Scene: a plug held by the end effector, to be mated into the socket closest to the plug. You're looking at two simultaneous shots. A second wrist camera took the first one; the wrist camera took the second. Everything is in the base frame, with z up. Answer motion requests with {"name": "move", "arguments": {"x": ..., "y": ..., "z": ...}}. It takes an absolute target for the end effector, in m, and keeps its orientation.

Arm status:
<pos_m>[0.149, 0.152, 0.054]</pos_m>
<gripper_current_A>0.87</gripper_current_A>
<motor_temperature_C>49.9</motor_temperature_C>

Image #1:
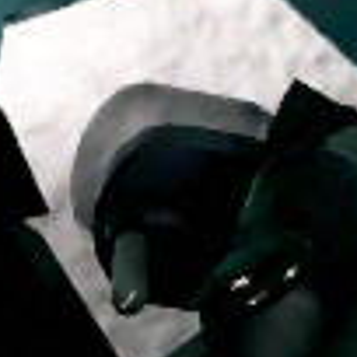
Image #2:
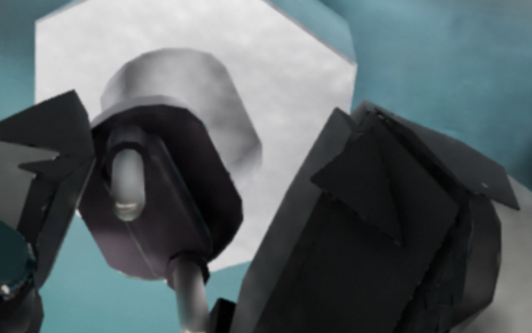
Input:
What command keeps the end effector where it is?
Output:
{"name": "move", "arguments": {"x": 0.149, "y": 0.152, "z": 0.054}}
